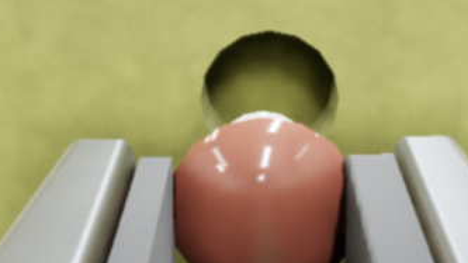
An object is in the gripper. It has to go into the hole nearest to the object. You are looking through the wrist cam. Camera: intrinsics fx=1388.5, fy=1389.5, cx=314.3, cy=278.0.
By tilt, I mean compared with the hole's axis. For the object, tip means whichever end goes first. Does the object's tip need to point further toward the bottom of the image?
Yes
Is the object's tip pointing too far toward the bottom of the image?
No
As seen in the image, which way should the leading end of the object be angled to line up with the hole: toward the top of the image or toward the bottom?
bottom
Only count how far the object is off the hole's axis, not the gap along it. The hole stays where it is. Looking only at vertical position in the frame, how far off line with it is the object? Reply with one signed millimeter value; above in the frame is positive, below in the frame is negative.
-2.7 mm
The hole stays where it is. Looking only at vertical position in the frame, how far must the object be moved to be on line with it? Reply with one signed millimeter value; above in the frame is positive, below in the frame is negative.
+2.7 mm
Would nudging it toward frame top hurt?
No
